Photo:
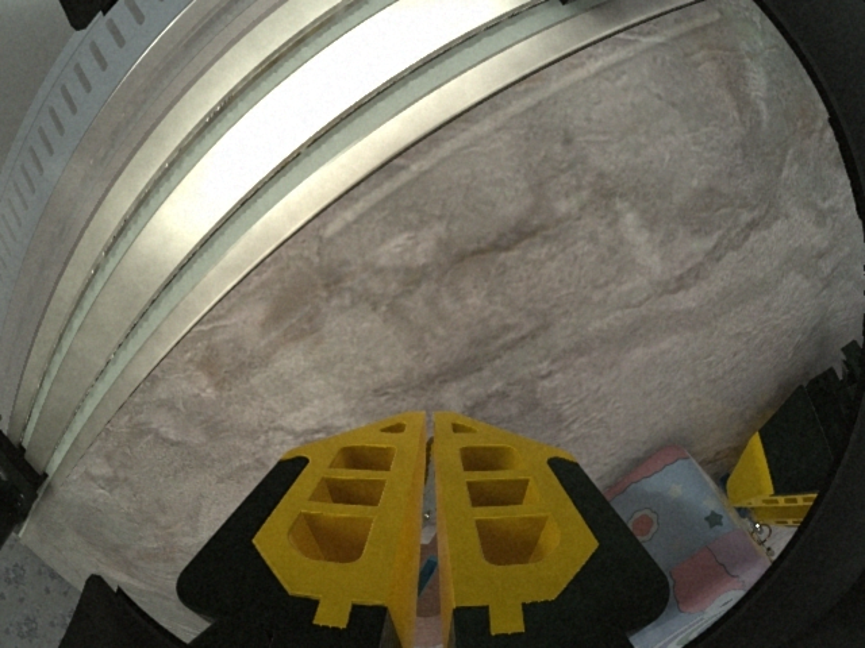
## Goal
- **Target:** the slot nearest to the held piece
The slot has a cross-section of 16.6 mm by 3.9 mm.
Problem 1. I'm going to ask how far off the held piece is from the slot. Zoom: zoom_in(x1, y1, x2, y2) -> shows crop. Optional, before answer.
zoom_in(290, 360, 530, 600)
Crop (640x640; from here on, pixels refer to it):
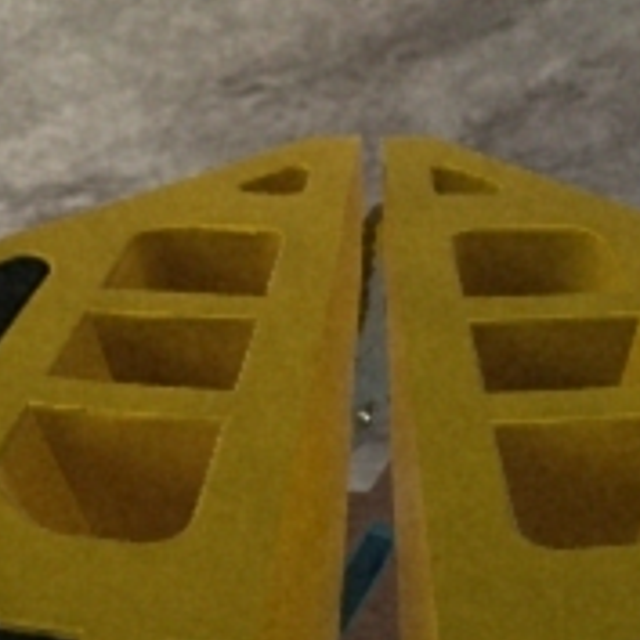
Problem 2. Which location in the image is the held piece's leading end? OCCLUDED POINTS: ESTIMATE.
(354, 444)
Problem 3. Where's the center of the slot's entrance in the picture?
(353, 584)
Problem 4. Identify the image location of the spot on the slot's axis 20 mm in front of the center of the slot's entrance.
(350, 507)
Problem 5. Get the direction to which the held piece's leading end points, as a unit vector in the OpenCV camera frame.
[-0.10, 0.98, 0.18]
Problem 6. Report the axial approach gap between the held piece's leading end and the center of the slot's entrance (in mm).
25.0 mm
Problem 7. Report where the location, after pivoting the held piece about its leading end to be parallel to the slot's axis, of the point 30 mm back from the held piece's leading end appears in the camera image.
(348, 262)
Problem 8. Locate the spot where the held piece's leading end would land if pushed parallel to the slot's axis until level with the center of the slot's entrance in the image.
(358, 547)
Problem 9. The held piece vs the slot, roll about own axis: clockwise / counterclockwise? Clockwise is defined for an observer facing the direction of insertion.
clockwise
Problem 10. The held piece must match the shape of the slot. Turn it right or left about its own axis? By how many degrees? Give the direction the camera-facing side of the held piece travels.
right, 6°
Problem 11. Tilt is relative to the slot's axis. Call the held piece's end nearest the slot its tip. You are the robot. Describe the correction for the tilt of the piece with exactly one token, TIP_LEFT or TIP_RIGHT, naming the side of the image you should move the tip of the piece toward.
TIP_RIGHT
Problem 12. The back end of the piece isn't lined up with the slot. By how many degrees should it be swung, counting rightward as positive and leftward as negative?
-7°
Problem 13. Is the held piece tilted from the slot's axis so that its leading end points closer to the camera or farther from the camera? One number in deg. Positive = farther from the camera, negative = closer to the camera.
-14
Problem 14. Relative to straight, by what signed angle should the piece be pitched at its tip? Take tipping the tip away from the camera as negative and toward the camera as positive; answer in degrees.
-14°
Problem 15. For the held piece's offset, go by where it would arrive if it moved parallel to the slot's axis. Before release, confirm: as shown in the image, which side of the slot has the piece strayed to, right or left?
Right
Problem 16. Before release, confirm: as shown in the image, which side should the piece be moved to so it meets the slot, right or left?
Left
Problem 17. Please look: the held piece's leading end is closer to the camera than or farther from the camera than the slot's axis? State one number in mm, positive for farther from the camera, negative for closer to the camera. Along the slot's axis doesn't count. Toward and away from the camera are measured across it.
5.7
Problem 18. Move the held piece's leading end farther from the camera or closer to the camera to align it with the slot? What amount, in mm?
closer, 5.7 mm
